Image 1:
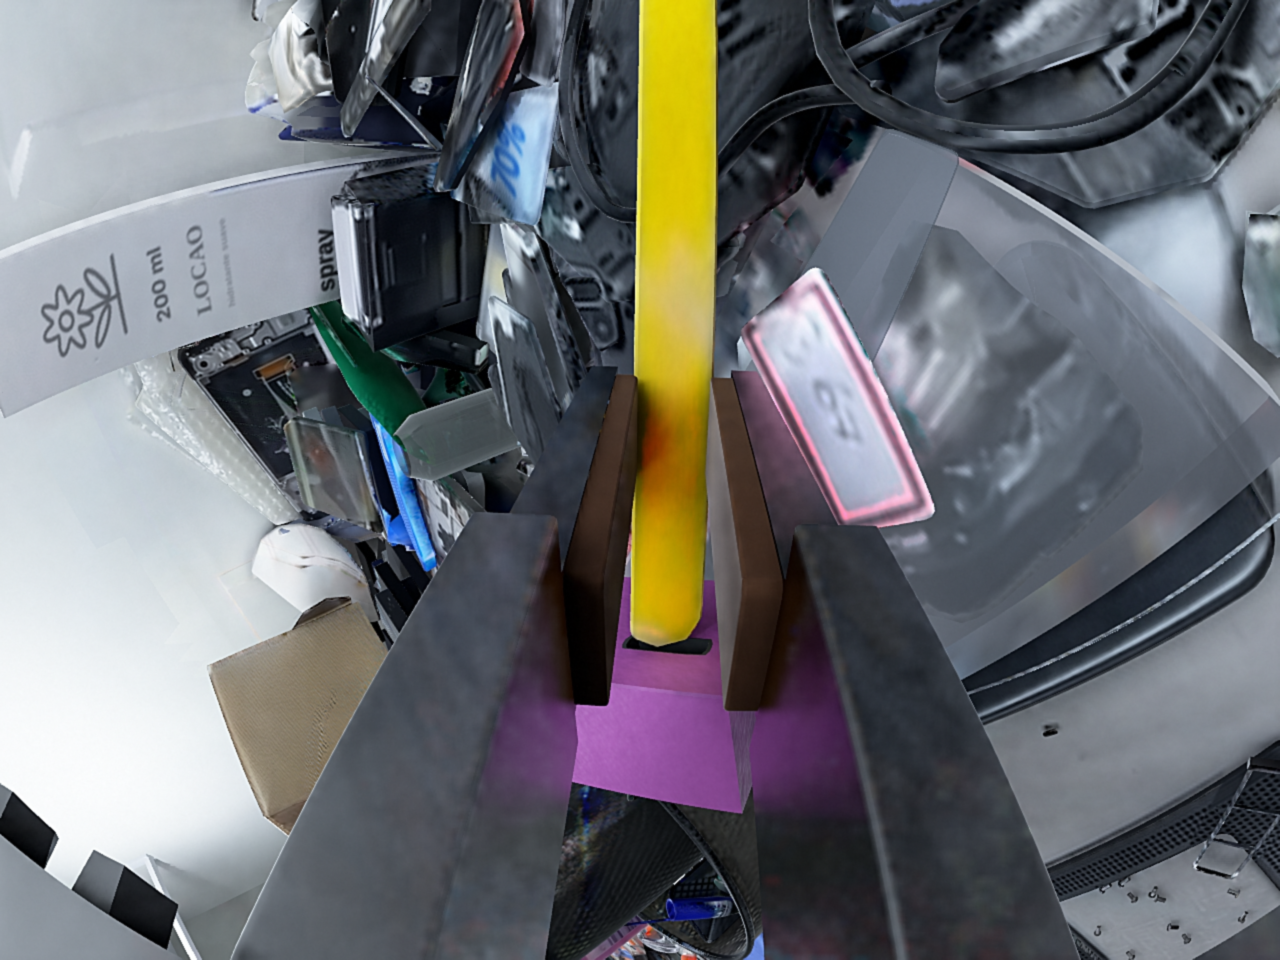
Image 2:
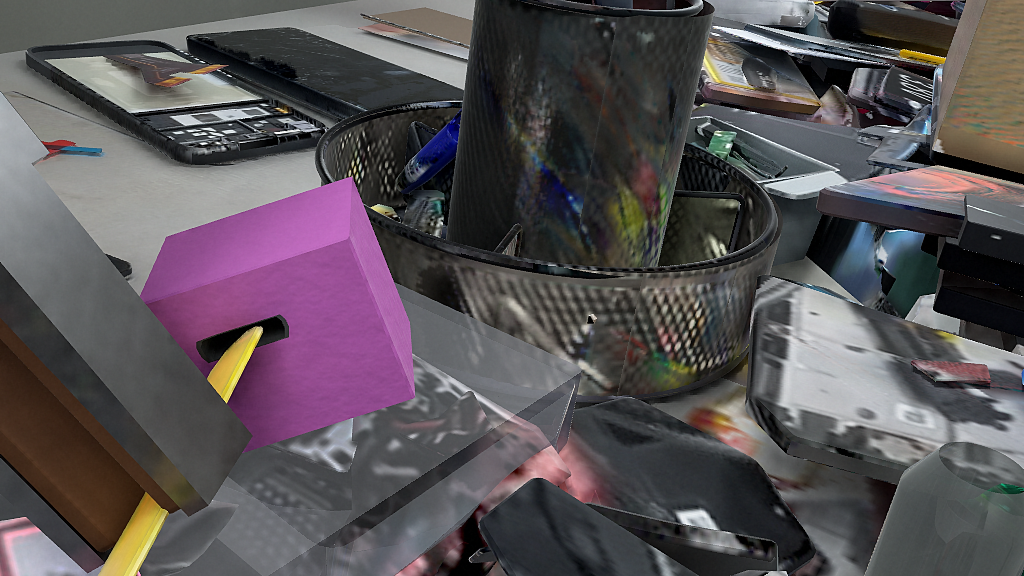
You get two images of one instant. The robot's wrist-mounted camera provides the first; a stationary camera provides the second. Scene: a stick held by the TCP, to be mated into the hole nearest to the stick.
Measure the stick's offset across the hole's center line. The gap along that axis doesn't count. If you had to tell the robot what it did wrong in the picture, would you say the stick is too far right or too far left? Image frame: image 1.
I'd say it's too far left.
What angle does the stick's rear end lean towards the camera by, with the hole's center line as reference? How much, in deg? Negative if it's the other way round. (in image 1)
5.4
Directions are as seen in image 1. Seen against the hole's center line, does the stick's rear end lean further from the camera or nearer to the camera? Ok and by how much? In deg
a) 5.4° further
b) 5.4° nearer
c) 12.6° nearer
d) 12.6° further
b
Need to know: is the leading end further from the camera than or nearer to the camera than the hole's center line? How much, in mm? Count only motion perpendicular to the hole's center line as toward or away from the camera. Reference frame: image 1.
0.0 mm
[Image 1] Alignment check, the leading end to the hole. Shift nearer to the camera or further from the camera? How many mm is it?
0.0 mm
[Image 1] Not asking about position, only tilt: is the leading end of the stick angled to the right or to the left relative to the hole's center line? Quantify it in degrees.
left, 10.4°
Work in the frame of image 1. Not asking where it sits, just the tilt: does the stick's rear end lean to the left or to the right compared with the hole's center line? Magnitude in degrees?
right, 10.4°
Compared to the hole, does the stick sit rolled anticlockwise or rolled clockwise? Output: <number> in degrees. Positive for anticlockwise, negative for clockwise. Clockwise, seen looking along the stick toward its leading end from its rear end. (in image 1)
26.5
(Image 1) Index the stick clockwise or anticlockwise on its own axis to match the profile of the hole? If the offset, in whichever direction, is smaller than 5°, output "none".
clockwise
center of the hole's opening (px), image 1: [666, 644]
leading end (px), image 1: [663, 645]
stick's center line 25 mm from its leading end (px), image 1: [667, 519]
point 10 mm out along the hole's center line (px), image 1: [657, 596]
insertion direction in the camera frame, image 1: [0.18, 0.93, 0.33]
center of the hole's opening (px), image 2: [243, 338]
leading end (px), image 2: [245, 336]
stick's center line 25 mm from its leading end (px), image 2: [196, 424]
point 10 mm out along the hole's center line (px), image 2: [236, 368]
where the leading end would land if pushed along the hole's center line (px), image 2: [245, 336]
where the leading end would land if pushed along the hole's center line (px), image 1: [663, 645]
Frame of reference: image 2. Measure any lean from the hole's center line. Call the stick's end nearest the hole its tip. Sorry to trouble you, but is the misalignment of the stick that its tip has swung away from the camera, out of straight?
No
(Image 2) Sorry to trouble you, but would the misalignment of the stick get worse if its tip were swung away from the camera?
No
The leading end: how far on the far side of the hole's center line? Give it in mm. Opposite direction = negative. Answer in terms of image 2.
-0.5
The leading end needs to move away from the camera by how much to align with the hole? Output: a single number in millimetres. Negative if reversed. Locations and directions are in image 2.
0.5
